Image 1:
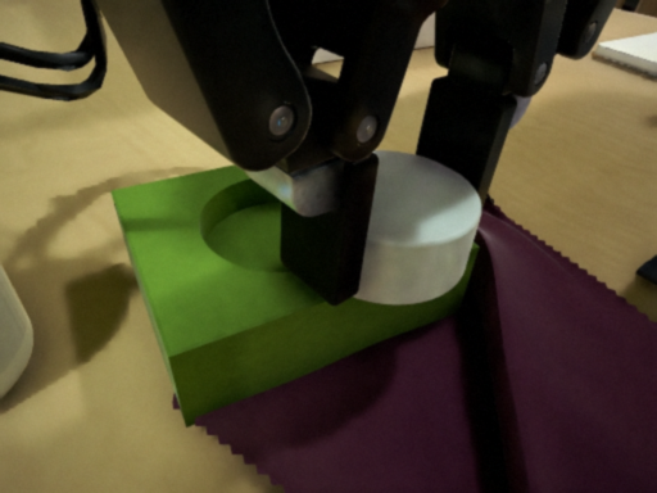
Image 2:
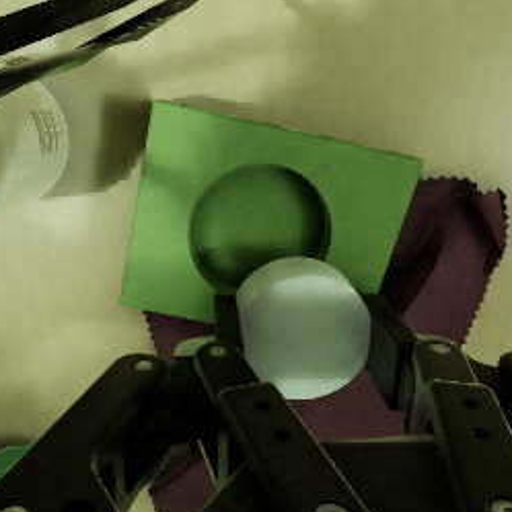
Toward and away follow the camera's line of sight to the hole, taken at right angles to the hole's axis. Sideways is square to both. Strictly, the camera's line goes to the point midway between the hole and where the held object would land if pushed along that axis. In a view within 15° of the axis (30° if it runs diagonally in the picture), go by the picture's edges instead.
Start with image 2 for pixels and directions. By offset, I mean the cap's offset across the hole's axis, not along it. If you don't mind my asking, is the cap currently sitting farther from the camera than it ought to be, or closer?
farther

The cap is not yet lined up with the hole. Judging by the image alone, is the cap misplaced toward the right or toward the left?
Toward the right

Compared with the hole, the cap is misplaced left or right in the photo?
Right
